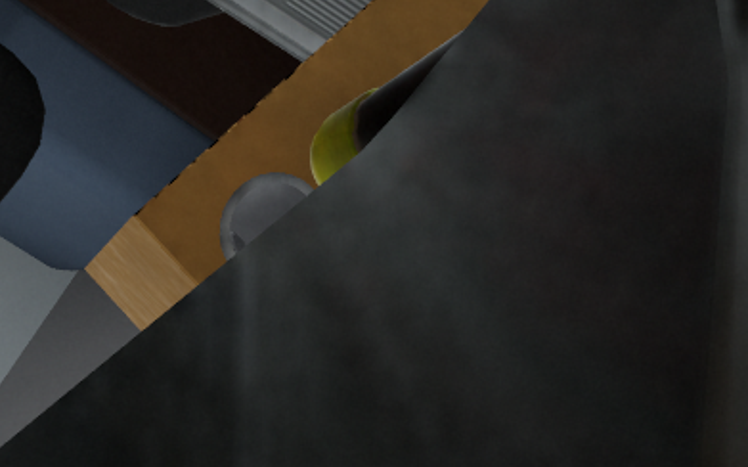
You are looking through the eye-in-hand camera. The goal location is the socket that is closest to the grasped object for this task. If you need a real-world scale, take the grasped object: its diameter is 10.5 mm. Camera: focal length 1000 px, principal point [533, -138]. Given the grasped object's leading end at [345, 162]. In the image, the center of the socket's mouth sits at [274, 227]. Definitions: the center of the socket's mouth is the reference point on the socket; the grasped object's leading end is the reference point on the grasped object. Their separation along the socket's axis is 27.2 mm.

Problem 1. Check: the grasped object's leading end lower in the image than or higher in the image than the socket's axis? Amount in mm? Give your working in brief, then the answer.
Leading end at [345, 162], socket at [274, 227]
Gap along the axis ≈ 27.2 mm
Pushed straight in, it lands at [279, 206]
Its miss has a component of 21.4 px toward the top of the picture
Scale that way ≈ 7.93 px/mm
Offset = 21.4 / 7.93 = 2.7 mm
=> Higher, 2.7 mm
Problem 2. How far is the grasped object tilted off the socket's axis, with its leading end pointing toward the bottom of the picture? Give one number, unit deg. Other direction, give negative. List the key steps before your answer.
Leading end at [345, 162]
10 mm back along its center line: [388, 135]
If it were straight, that would be at [376, 141]
The difference has a component of 7.9 px toward the top of the picture
At about 9.55 px/mm, that's 7.9 / 9.55 = 0.8 mm
Its tail end leans asin(0.8 / 10) = 5° that way, so its leading end points toward the bottom of the picture
=> 5
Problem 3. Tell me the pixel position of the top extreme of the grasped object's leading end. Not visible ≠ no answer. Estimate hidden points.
[348, 119]
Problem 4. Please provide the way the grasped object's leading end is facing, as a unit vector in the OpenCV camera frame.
[-0.58, 0.48, 0.66]
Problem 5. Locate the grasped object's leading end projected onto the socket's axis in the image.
[341, 186]
